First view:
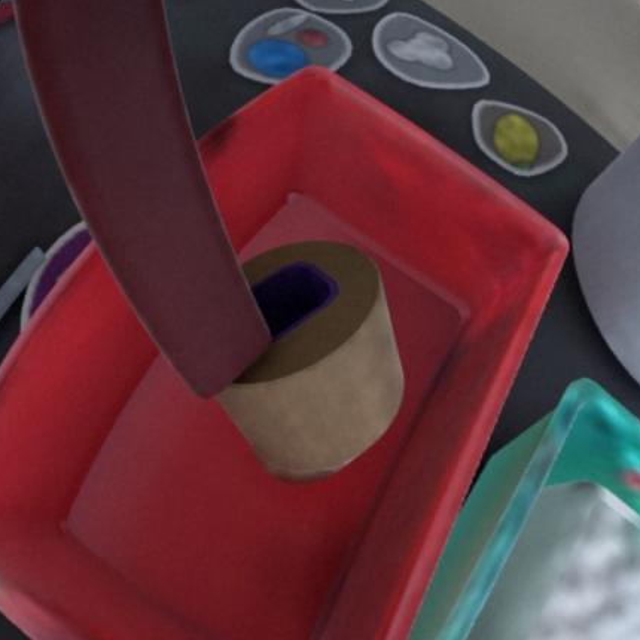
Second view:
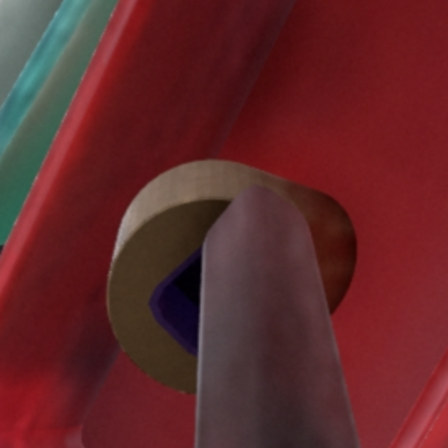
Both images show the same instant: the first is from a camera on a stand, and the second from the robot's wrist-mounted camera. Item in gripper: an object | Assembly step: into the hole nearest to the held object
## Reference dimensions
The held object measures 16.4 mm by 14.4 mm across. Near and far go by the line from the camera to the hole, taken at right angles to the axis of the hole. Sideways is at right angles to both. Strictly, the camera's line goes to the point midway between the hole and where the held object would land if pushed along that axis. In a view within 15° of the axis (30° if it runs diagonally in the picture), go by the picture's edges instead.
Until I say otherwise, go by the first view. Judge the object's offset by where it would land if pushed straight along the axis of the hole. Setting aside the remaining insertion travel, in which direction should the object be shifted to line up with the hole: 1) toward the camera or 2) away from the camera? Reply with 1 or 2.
2
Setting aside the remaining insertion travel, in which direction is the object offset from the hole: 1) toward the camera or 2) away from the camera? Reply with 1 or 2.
1
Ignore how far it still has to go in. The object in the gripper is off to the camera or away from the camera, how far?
To the camera, 5.6 mm.
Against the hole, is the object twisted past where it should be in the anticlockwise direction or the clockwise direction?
anticlockwise
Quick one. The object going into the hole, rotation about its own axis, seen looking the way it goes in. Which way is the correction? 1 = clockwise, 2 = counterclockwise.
1
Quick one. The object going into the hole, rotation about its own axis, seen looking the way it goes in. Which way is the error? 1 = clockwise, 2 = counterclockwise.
2
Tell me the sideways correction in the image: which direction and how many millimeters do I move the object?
Right, 13.0 mm
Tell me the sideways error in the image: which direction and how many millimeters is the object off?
Left, 13.0 mm
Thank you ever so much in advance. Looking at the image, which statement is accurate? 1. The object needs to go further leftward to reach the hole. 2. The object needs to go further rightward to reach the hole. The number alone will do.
2
